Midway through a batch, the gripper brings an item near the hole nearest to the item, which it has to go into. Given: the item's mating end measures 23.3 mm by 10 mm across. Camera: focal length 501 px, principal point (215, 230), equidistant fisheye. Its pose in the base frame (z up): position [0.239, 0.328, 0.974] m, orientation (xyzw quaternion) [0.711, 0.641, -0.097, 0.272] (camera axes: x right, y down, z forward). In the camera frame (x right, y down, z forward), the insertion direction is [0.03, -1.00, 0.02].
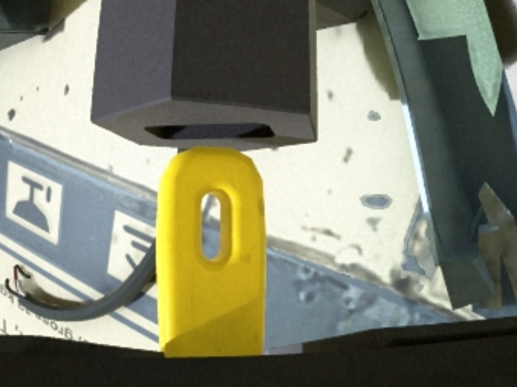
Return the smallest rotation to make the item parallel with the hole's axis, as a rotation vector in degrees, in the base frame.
[0, -1, -1]
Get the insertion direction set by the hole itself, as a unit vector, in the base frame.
[-0.95, 0.05, -0.29]
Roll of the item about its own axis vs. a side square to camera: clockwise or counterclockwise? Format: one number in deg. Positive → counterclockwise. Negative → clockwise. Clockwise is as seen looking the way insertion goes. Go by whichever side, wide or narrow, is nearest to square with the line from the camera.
-16
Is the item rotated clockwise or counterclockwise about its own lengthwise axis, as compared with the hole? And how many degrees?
Clockwise, 31°
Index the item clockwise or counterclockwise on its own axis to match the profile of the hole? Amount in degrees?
Counterclockwise, 31°
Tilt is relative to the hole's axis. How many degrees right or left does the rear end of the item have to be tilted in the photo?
2° left.
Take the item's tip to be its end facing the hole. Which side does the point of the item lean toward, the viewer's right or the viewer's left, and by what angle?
The viewer's left, 2°
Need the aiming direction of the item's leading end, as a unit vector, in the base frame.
[-0.96, 0.02, -0.27]
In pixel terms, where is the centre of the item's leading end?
(211, 149)
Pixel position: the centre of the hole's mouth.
(210, 131)
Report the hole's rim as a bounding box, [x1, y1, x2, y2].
[139, 122, 277, 140]
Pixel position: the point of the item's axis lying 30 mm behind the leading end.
(211, 282)
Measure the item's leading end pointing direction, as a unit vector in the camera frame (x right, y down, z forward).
[0.00, -1.00, 0.01]
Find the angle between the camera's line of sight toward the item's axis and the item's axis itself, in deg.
80°
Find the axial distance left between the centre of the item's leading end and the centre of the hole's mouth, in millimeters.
3.9 mm
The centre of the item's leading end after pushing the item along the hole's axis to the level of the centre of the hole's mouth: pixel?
(211, 132)
